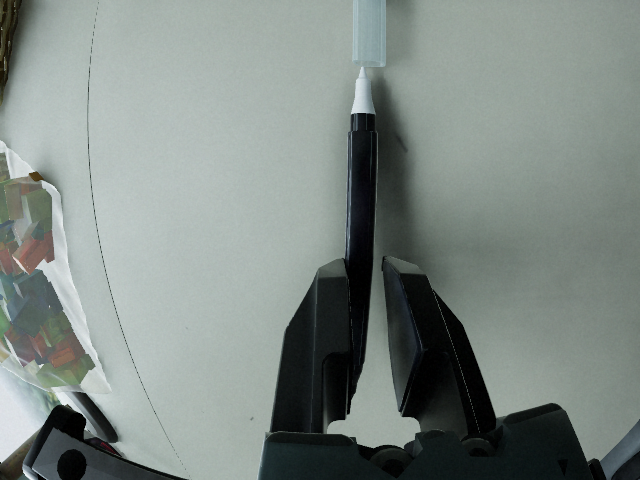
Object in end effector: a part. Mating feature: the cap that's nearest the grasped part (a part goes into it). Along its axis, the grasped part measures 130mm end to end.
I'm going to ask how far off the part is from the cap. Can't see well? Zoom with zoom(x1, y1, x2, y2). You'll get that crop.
zoom(320, 50, 420, 150)
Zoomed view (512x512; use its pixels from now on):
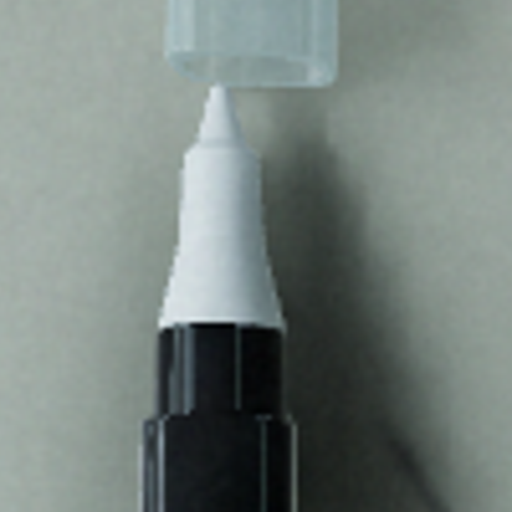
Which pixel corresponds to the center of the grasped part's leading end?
[221, 82]
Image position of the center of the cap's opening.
[252, 70]
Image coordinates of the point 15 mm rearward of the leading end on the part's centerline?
[221, 298]
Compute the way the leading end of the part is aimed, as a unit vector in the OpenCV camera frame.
[0.01, -0.97, -0.23]
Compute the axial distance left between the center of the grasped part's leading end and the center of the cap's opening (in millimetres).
1 mm
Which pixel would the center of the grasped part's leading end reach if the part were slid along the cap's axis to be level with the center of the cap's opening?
[221, 75]
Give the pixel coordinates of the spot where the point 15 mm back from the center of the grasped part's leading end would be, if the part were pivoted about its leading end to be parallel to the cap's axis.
[214, 302]
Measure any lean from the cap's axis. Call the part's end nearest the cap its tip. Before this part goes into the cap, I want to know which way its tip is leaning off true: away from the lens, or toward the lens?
Away from the lens
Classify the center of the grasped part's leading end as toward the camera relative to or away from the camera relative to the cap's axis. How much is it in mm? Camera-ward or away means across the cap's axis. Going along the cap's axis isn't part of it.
away, 2 mm
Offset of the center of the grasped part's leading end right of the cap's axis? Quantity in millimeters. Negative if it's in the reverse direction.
-2
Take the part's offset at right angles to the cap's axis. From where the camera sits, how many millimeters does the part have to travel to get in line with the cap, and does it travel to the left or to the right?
2 mm, to the right
